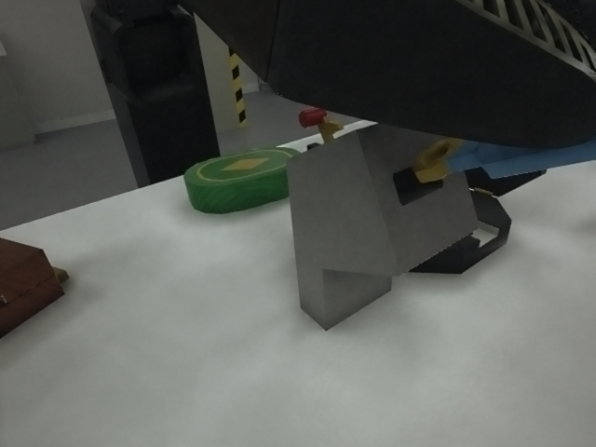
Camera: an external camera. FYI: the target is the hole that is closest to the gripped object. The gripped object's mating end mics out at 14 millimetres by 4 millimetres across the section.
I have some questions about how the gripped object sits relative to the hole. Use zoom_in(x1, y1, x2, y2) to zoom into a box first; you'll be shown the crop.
zoom_in(320, 90, 490, 260)
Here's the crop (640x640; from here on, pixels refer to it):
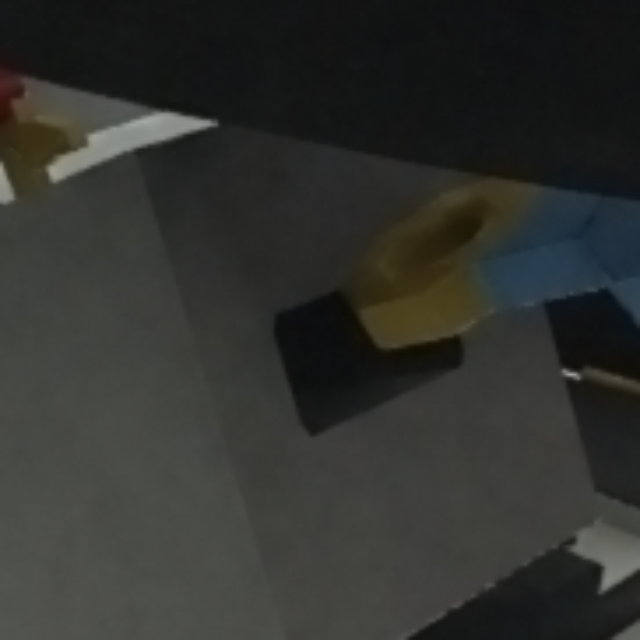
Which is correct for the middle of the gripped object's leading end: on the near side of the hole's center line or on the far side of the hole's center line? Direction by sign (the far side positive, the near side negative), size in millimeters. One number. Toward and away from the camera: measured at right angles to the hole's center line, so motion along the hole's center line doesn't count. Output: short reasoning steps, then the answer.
Leading end at [370, 281], hole at [373, 341]
Gap along the axis ≈ 4.5 mm
Pushed straight in, it lands at [324, 292]
Its miss has a component of 38.4 px to the near side
Scale that way ≈ 9.18 px/mm
Offset = 38.4 / 9.18 = 4.2 mm
=> -4.2
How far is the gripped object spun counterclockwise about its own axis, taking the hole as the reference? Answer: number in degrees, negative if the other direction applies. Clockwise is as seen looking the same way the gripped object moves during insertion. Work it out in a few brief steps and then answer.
Across its leading end, its midline runs from [356, 260] to [385, 302]
Matched to the hole, that would run from [362, 255] to [378, 307]
So it's rolled about 23° counterclockwise
=> +23
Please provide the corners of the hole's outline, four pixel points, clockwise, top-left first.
[269, 317], [435, 250], [467, 363], [305, 440]
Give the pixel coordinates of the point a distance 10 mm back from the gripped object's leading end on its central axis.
[487, 250]
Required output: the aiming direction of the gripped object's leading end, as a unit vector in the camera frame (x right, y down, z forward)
[-0.49, 0.07, 0.87]
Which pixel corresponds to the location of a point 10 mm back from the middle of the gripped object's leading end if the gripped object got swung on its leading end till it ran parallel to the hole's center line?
[487, 253]
